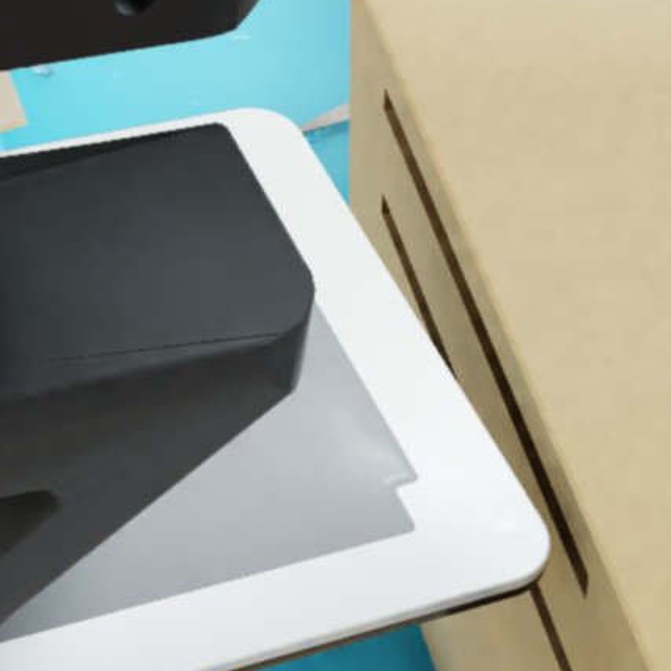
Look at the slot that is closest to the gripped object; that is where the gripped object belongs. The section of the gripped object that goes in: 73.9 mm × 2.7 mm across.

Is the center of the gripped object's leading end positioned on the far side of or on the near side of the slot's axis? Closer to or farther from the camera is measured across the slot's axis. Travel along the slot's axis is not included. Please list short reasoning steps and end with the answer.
Leading end at (412, 317), slot at (475, 317)
Gap along the axis ≈ 8.1 mm
Pushed straight in, it lands at (483, 303)
Its miss has a component of 10.8 px to the near side
Scale that way ≈ 2.11 px/mm
Offset = 10.8 / 2.11 = 5.1 mm
Final answer: Near side

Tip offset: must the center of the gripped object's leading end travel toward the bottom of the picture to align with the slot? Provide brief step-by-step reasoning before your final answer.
Leading end at (412, 317), slot at (475, 317)
Gap along the axis ≈ 8.1 mm
Pushed straight in, it lands at (483, 303)
Its miss has a component of 12.0 px toward the top of the picture
Scale that way ≈ 9.02 px/mm
Offset = 12.0 / 9.02 = 1.3 mm
Final answer: Yes

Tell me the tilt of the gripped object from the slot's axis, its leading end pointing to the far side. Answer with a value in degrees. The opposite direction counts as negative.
12

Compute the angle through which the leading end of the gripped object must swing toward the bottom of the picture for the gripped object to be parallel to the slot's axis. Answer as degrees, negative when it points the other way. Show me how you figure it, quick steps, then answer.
Leading end at (412, 317)
10 mm back along its center line: (329, 336)
If it were straight, that would be at (324, 335)
The difference has a component of 2.1 px toward the bottom of the picture
At about 9.28 px/mm, that's 2.1 / 9.28 = 0.2 mm
Its rear end leans asin(0.2 / 10) = 1° that way, so its leading end points toward the top of the picture
Final answer: 1

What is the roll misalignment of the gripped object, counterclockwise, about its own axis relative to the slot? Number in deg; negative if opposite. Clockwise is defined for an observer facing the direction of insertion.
1

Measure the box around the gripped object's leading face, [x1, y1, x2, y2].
[289, 112, 562, 563]

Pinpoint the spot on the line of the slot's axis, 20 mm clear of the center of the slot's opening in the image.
(302, 352)

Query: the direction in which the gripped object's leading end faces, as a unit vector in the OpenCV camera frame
[0.91, -0.20, 0.37]

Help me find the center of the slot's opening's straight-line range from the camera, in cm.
23.9 cm

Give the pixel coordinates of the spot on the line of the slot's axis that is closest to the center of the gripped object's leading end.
(406, 331)
